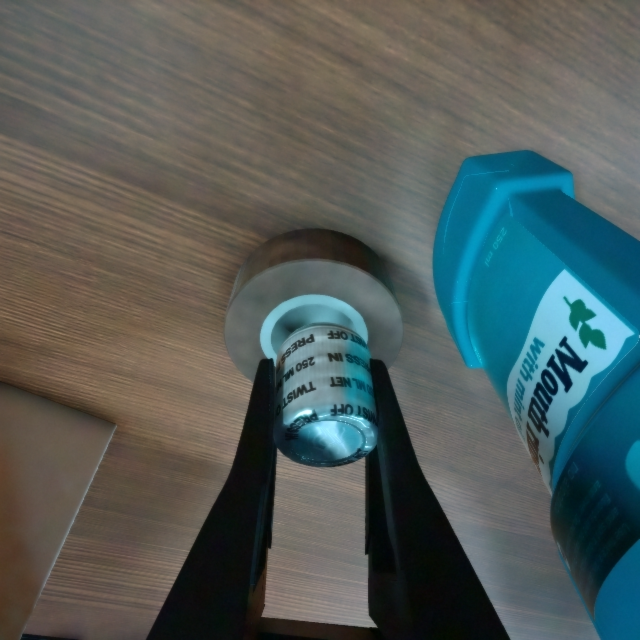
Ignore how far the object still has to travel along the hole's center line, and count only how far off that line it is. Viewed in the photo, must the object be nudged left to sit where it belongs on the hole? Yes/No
Yes
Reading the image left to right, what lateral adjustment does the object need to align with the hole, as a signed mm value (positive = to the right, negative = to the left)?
-3 mm
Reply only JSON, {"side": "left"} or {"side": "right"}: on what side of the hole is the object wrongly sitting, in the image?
{"side": "right"}
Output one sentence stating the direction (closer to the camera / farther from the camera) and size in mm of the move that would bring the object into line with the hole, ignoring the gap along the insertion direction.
Move it 5 mm farther from the camera.
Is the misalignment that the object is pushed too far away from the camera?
No
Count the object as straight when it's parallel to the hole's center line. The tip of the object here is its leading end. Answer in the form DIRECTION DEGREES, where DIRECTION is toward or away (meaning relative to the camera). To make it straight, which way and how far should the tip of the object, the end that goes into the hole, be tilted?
away 5
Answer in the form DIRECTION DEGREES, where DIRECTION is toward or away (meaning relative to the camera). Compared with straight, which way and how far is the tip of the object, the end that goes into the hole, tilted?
toward 5
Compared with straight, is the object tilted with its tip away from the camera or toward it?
It's tilted with its tip toward the camera.
